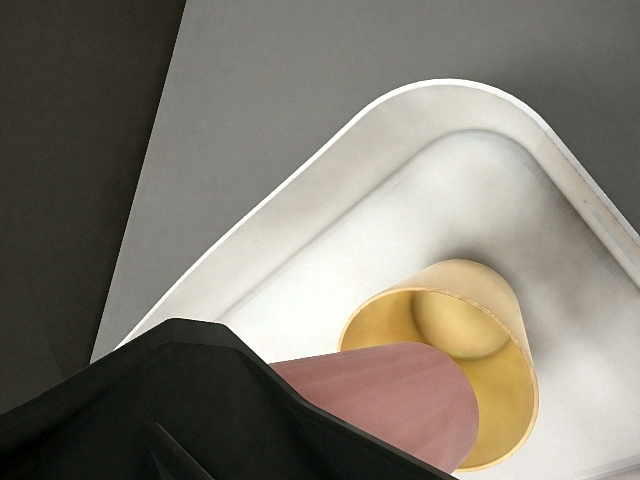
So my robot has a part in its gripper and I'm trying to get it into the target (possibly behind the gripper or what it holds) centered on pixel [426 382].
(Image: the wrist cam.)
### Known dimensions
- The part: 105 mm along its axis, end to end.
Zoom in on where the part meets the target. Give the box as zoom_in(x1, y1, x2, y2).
zoom_in(220, 120, 580, 480)
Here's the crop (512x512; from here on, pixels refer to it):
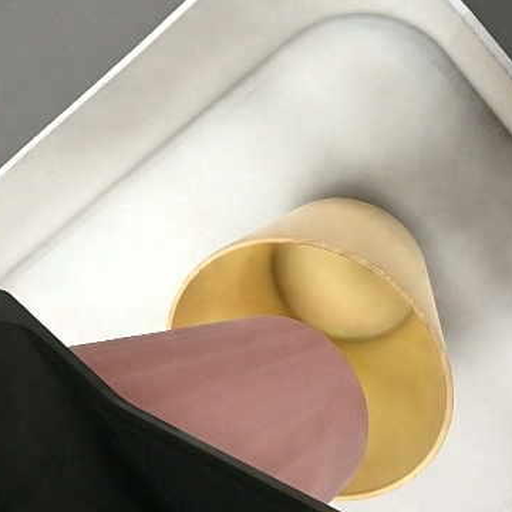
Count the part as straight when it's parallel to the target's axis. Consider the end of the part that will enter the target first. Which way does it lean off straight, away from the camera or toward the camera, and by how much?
Away from the camera, 16°
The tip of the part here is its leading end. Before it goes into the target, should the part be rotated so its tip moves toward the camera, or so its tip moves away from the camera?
It should be rotated so its tip moves toward the camera.
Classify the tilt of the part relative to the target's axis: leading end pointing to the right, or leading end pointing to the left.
Right
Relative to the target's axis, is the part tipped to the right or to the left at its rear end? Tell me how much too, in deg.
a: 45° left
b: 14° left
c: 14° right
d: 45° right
b
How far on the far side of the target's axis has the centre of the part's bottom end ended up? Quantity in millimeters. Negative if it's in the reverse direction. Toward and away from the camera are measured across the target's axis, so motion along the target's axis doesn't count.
-0.3
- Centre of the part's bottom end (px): [276, 407]
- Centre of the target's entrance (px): [294, 373]
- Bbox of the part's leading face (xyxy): [197, 315, 369, 505]
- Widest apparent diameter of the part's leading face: 198 px
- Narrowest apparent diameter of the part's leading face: 164 px
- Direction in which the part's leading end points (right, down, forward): [0.56, 0.13, 0.82]
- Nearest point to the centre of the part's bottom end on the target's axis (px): [276, 408]
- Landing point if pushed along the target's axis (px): [293, 371]
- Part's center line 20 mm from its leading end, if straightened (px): [251, 458]
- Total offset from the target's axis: 0.4 mm
